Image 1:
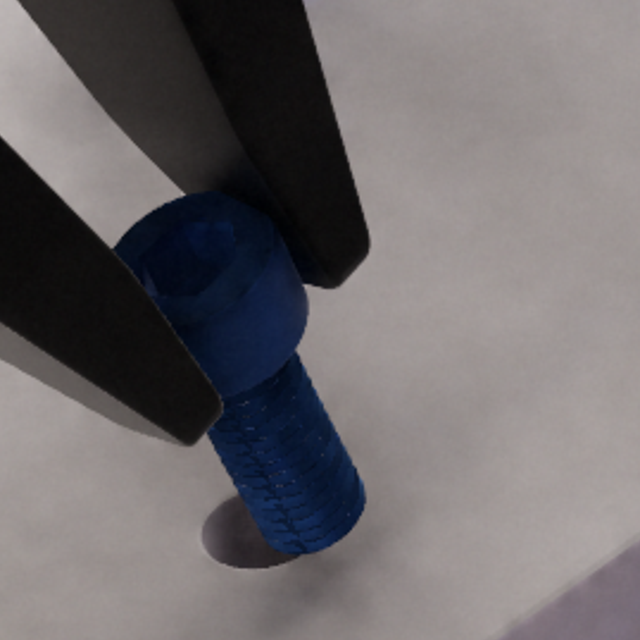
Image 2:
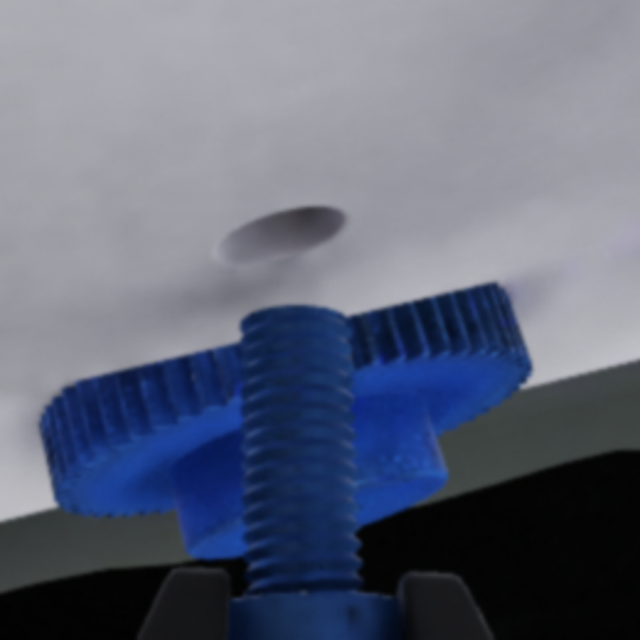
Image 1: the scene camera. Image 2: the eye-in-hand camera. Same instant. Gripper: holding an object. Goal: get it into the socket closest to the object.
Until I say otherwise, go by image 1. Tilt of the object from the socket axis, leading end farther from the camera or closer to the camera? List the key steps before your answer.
If it were straight, the object would be seen about 51° from end-on
It's seen about 44° from end-on
Its rear end leans 51 - 44 = 7° closer to the camera, so its leading end points farther from the camera
Final answer: farther
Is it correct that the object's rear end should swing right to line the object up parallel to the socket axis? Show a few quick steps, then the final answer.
Leading end at (314, 513)
20 mm back along its center line: (223, 334)
If it were straight, that would be at (272, 294)
The difference has a component of 55.3 px left
At about 14.28 px/mm, that's 55.3 / 14.28 = 3.9 mm
Its rear end leans asin(3.9 / 20) = 11° that way, so its leading end points right
Final answer: yes
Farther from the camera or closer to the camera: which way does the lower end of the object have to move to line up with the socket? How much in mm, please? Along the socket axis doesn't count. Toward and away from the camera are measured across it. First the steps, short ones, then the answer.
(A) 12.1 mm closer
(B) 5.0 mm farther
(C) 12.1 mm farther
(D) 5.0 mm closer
Image 1: leading end at (314, 513), socket at (262, 526)
Image 2: leading end at (295, 322), socket at (280, 239)
Let g be the gap along the axis, d the offset away from image 1's camera, and s the offset to the right in image 1
s ≈ 3.9 mm
In image 1 it looks 0.2 mm out along the axis: 0.78 g + 0.62 d = 0.2
In image 2 it looks 6.1 mm out along the axis: 0.94 g - 0.24 d + 0.24 s = 6.1
Solving: g = 4.2 mm, d = -5.0 mm
Final answer: B
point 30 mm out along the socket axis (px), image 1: (196, 199)
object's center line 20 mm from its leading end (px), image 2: (305, 601)
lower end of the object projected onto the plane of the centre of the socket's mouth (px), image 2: (280, 269)
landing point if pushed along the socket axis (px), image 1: (323, 557)
